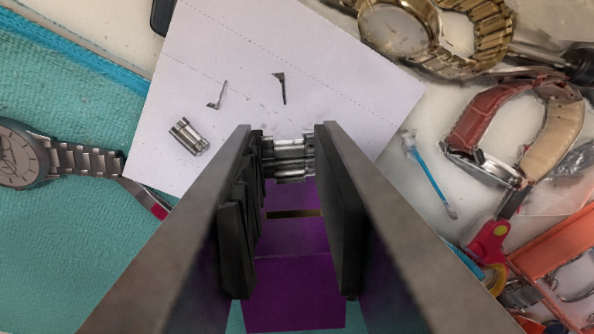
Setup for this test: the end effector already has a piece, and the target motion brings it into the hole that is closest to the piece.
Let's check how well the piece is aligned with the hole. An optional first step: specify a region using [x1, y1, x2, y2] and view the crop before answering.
[200, 80, 350, 230]
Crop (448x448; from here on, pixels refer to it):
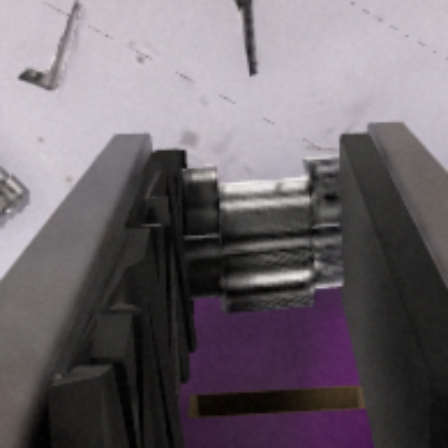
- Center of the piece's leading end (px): [268, 308]
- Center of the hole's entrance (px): [278, 401]
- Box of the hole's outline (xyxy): [194, 386, 362, 417]
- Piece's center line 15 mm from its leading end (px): [263, 168]
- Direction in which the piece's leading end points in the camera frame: [0.03, 0.98, 0.22]
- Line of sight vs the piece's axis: 74 deg

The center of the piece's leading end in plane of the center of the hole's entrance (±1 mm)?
No
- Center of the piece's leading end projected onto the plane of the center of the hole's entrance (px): [275, 402]

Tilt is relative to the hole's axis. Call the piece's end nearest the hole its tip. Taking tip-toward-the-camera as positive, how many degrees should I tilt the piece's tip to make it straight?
-12 degrees

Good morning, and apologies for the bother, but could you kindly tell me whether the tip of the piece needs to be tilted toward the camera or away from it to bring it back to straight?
Away

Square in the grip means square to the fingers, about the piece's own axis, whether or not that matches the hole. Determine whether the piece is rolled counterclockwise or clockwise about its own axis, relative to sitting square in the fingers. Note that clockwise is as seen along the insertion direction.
Counterclockwise

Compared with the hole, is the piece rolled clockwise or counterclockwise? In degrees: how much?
Counterclockwise, 16 deg

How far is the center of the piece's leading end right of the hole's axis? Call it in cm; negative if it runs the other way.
-0.03
